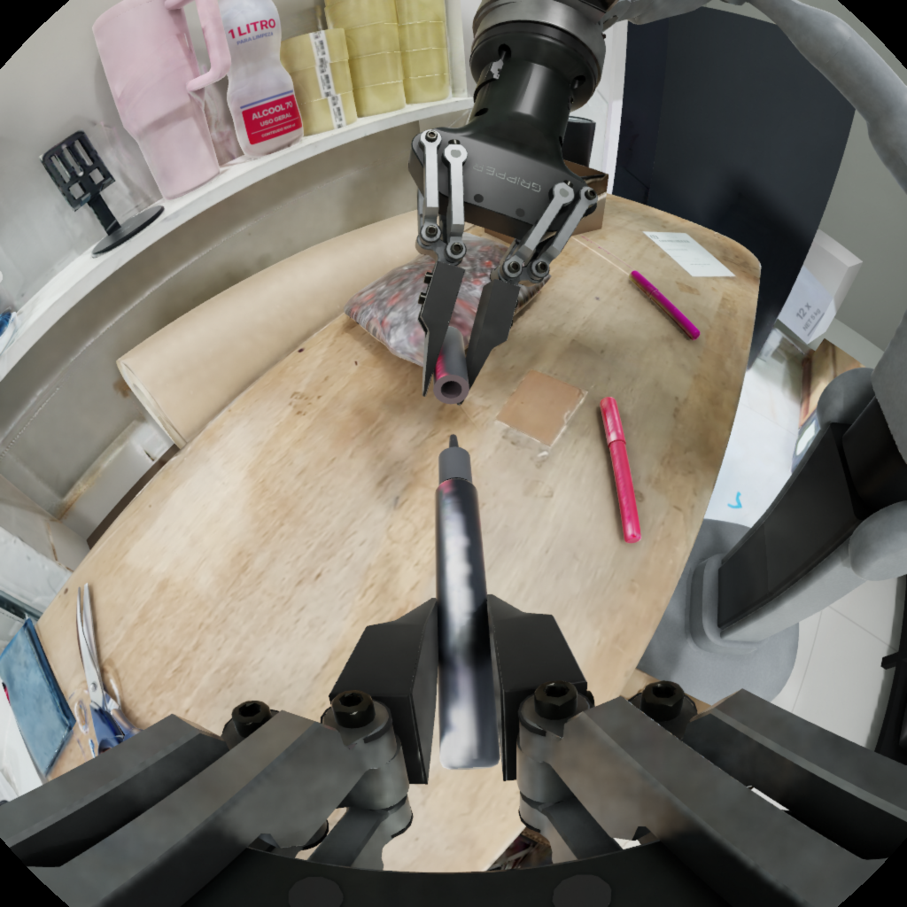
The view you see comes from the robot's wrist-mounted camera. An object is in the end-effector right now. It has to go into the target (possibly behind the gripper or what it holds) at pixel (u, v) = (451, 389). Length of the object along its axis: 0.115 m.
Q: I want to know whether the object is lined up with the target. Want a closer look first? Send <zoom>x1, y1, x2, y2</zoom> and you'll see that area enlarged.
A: <zoom>350, 350, 530, 530</zoom>
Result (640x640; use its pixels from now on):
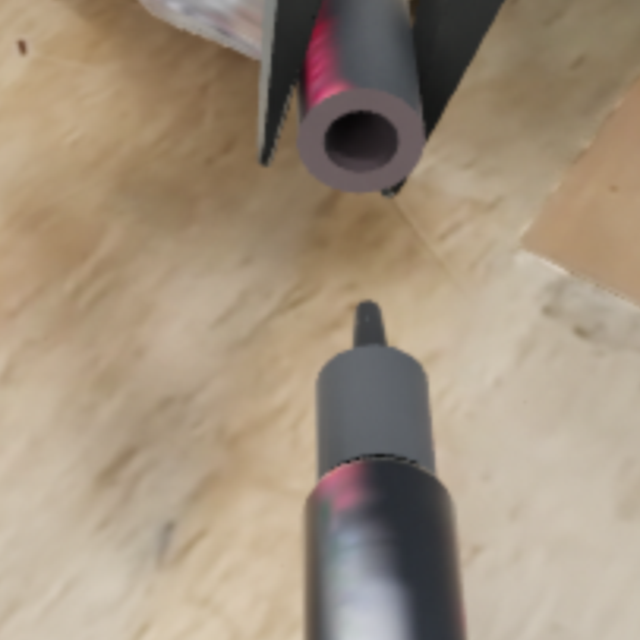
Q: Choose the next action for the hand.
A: Shift the object 4.5 mm to the near side. Then guide it straight in.
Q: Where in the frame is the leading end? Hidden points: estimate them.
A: (367, 308)
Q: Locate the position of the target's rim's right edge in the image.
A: (399, 139)
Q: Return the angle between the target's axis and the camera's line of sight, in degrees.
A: 35 degrees
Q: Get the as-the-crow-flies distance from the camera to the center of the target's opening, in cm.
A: 17.5 cm
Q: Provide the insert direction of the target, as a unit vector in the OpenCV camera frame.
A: [-0.04, -0.69, 0.72]
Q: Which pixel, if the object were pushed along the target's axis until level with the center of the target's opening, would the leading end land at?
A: (360, 172)
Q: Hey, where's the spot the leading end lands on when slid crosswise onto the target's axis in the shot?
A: (369, 276)
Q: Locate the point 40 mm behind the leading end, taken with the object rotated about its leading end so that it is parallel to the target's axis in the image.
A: (383, 604)
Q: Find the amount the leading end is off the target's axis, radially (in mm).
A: 4.5 mm
